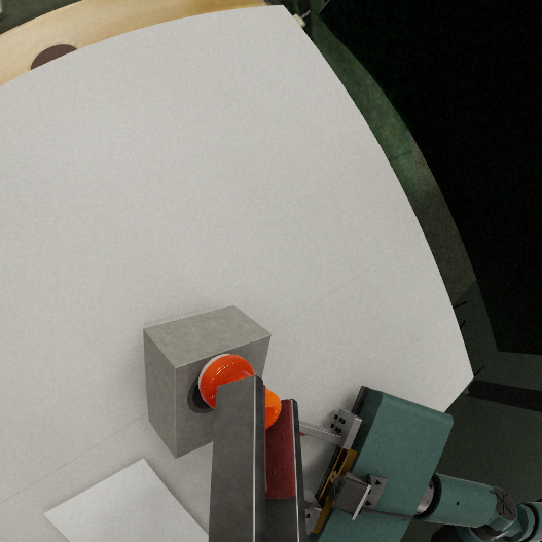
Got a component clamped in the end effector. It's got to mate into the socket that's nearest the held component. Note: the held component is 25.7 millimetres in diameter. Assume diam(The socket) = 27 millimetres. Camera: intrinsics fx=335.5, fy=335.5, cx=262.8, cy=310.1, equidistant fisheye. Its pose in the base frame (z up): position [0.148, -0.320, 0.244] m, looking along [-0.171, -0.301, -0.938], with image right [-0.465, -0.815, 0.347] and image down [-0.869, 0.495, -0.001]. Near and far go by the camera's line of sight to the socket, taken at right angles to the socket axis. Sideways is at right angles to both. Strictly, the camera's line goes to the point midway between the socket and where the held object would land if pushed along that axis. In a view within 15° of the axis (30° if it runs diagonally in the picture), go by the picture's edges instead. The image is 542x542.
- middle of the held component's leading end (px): (218, 375)
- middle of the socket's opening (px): (216, 387)
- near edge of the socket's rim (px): (203, 375)
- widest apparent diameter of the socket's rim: 55 px
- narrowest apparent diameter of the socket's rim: 32 px
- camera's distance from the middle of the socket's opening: 16.5 cm
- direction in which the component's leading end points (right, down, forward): [-0.62, -0.31, 0.72]
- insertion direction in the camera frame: [-0.65, -0.46, 0.61]
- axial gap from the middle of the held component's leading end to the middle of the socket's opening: 0.36 cm
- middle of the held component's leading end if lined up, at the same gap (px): (220, 392)
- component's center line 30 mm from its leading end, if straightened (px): (261, 416)
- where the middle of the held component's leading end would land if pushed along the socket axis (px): (214, 370)

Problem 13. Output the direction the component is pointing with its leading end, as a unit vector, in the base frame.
[0.43, 0.13, -0.89]

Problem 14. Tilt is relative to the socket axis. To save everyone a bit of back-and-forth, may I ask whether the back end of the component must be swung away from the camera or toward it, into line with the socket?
Away

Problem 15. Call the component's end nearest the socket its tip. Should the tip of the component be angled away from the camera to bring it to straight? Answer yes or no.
no

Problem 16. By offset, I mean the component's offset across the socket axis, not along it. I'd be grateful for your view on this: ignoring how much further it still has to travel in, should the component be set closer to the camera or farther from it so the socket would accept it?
farther

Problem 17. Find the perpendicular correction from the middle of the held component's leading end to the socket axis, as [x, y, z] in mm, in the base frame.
[-9.6, 2.9, -6.8]

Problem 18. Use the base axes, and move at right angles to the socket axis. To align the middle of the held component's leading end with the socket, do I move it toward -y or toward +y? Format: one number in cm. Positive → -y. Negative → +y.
-0.29
